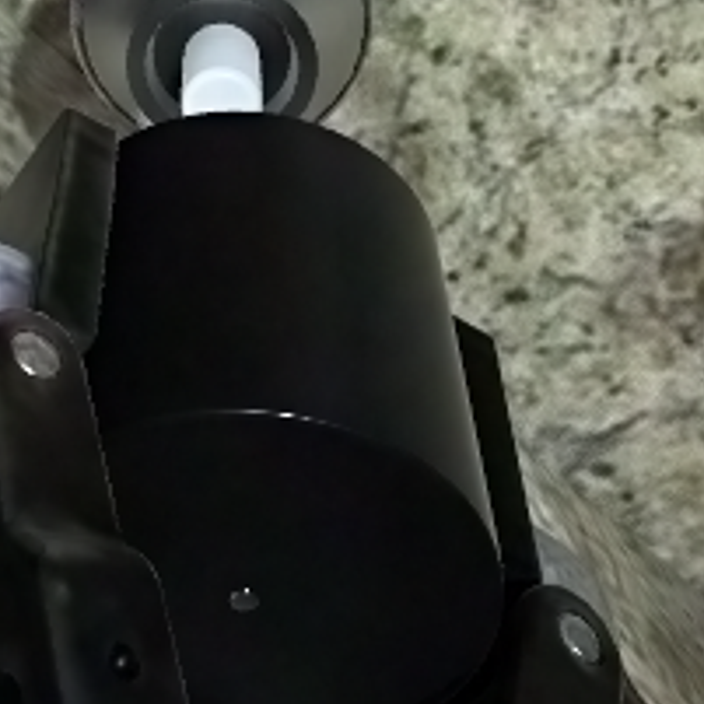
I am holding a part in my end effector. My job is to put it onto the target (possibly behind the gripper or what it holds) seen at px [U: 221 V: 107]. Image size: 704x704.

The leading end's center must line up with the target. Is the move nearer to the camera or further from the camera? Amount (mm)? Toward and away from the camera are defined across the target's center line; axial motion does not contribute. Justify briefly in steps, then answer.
Leading end at (239, 271), target at (221, 107)
Gap along the axis ≈ 27.0 mm
Pushed straight on, it lands at (237, 167)
Its miss has a component of 59.2 px further from the camera
Scale that way ≈ 6.12 px/mm
Offset = 59.2 / 6.12 = 9.7 mm
Answer: Nearer, 9.7 mm
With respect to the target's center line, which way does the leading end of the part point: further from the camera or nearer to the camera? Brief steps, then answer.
If it were straight, the part would be seen about 33° from end-on
It's seen about 42° from end-on
Its tail end leans 42 - 33 = 9° further from the camera, so its leading end points nearer to the camera
Answer: Nearer
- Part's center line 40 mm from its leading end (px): (244, 543)
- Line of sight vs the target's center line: 27 deg
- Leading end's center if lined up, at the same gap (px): (221, 205)
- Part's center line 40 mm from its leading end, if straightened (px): (243, 495)
